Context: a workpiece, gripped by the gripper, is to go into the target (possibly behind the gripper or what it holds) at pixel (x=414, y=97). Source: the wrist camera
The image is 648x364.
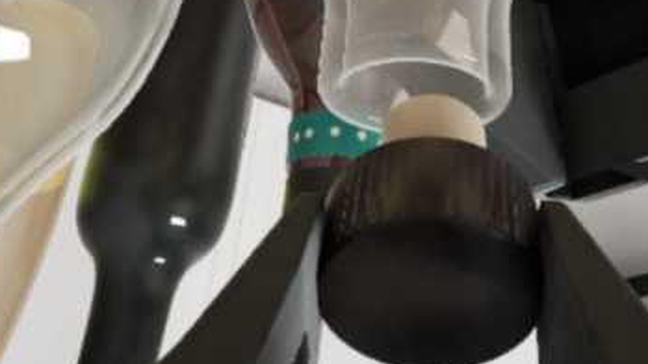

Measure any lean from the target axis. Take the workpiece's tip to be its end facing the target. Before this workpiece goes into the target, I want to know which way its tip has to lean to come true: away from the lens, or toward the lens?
Toward the lens
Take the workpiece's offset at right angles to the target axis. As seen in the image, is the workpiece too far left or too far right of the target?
Too far right
